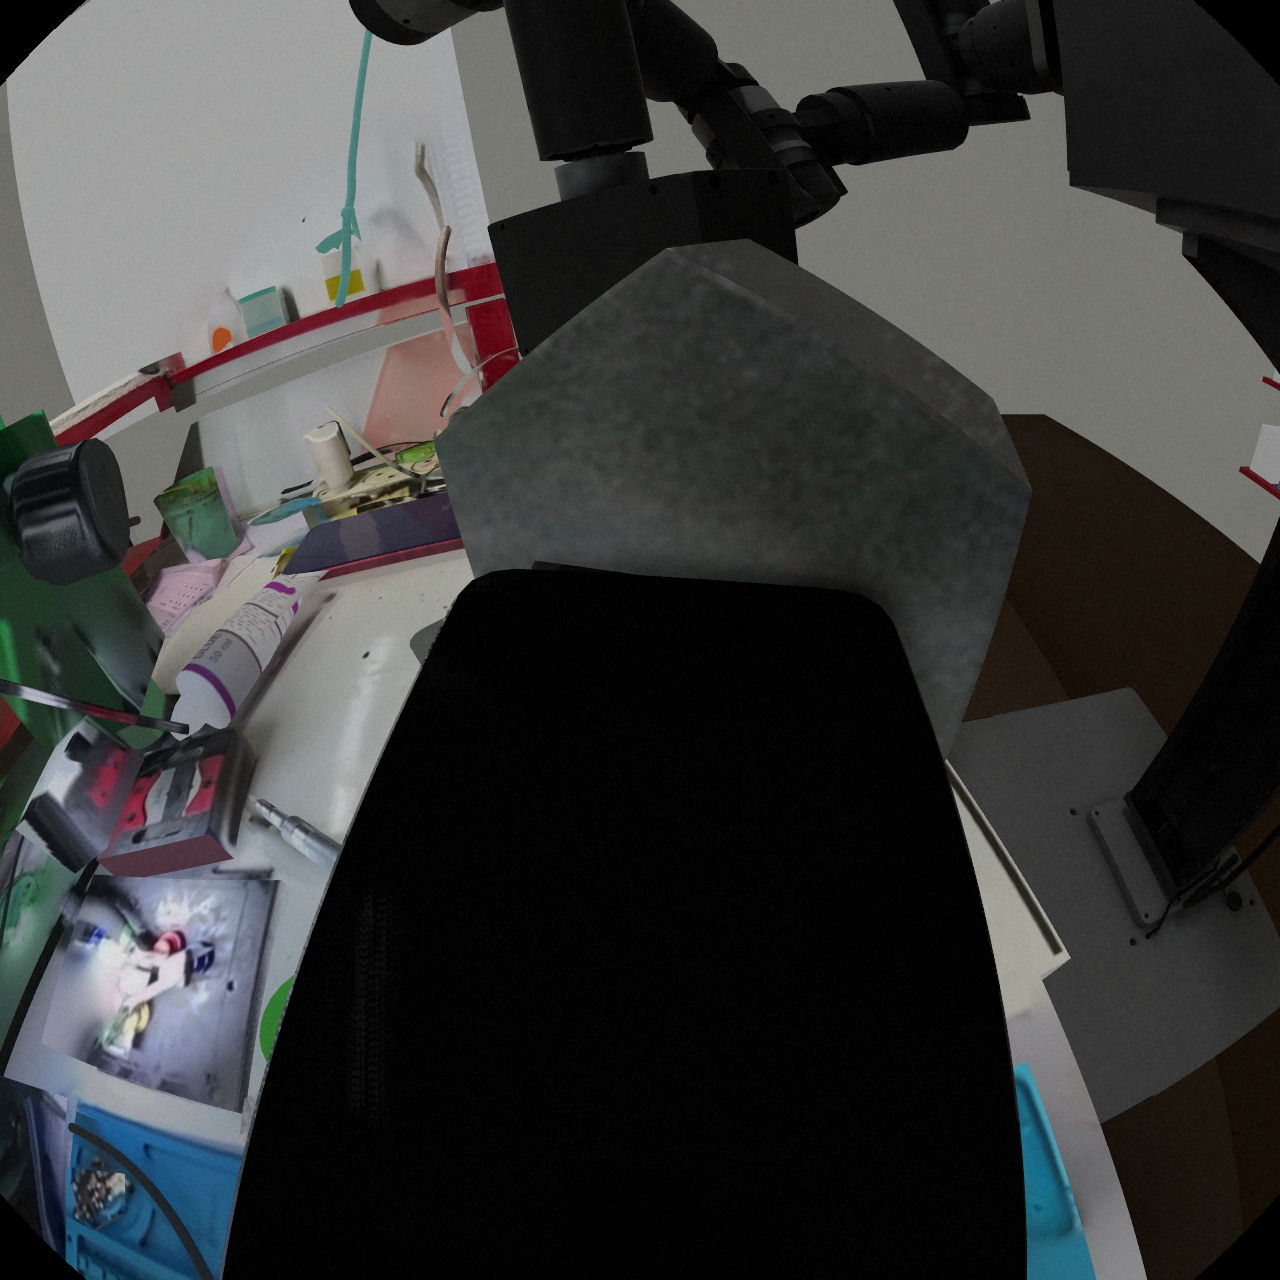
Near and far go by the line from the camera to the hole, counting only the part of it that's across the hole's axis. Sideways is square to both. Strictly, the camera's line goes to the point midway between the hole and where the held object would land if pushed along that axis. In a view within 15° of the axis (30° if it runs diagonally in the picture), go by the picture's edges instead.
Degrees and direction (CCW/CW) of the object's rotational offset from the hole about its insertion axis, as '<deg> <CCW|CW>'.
8 CW
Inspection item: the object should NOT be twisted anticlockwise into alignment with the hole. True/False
False
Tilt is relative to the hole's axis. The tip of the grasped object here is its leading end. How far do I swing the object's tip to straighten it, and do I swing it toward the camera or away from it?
8°, toward the camera
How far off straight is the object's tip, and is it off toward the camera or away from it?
8°, away from the camera
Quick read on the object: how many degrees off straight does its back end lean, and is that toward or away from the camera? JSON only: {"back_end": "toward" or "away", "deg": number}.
{"back_end": "toward", "deg": 8}
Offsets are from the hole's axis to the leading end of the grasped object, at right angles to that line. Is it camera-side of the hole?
Yes.
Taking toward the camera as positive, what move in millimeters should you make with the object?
-10 mm
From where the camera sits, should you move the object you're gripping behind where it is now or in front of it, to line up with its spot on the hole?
Behind
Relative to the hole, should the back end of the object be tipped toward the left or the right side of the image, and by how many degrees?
Toward the left side, 17 degrees
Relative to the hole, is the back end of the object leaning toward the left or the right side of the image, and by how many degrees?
Toward the right side, 17 degrees
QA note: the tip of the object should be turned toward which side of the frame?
Right
